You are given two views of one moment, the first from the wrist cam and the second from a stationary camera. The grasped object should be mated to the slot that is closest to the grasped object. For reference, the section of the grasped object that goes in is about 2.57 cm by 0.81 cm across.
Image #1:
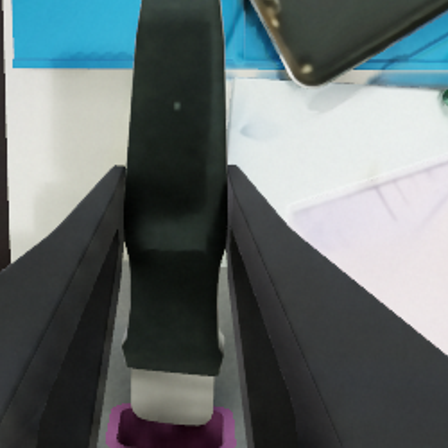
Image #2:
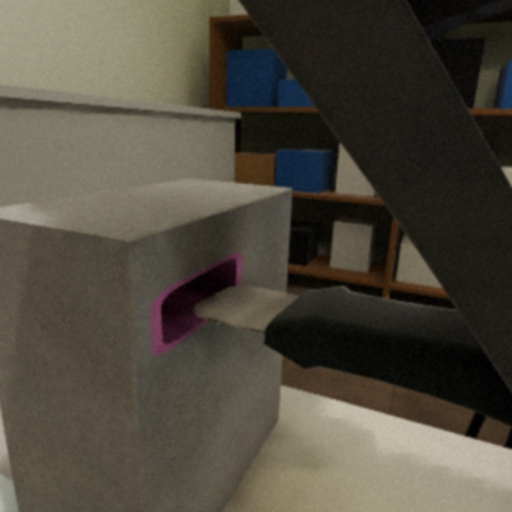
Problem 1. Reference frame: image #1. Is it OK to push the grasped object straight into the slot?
No. Roll the grasped object 5° counterclockwise, as seen from its back end. Then slide it straight in.
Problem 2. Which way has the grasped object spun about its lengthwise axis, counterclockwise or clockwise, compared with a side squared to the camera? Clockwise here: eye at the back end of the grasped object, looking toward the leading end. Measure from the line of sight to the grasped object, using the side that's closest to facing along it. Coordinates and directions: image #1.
Clockwise
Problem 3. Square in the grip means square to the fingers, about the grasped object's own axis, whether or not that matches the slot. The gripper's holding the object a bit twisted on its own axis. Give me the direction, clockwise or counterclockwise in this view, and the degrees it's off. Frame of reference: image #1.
Clockwise, 7°
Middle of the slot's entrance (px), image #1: (171, 427)
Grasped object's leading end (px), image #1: (171, 422)
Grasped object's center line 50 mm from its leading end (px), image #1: (176, 242)
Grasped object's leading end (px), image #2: (212, 296)
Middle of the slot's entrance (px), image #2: (204, 296)
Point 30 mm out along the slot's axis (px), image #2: (354, 329)
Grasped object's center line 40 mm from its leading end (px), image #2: (428, 345)
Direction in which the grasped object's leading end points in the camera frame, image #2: [-0.91, -0.16, 0.38]
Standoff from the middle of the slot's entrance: 1.8 mm
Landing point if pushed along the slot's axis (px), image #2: (204, 294)
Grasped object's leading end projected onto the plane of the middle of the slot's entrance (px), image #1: (171, 428)
